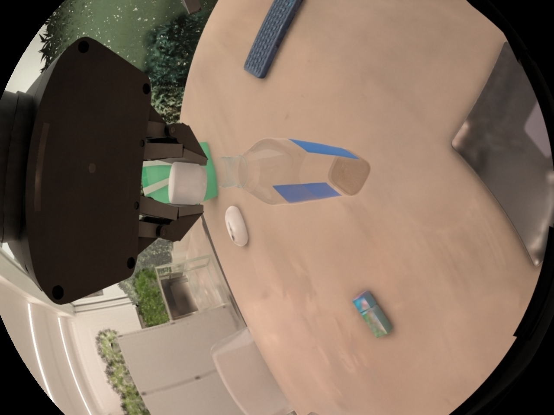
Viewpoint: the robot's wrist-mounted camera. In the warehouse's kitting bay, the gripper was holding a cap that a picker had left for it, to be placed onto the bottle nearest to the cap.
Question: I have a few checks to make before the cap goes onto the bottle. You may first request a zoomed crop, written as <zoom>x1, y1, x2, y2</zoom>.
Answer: <zoom>140, 130, 240, 230</zoom>
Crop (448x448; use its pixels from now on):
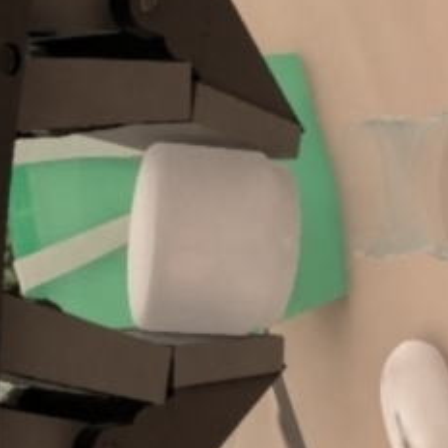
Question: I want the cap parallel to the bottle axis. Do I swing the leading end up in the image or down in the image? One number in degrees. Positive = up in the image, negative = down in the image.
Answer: 8
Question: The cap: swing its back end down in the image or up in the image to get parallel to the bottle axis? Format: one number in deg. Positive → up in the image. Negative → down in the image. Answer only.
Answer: -8
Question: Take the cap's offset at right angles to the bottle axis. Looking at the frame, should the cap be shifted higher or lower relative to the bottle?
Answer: Higher
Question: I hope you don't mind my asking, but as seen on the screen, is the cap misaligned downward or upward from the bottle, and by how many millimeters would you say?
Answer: Downward, 9.3 mm
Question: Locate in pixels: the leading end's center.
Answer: [274, 244]
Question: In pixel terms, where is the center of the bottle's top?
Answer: [366, 187]
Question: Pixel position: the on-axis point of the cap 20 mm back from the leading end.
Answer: [165, 236]
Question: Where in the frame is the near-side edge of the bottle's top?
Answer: [397, 184]
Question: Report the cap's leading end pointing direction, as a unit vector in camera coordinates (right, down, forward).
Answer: [0.78, 0.03, 0.63]
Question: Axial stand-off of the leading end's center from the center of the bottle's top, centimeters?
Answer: 1.85 cm
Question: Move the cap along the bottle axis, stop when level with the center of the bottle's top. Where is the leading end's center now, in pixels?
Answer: [367, 238]
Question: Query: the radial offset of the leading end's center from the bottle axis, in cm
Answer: 0.93 cm
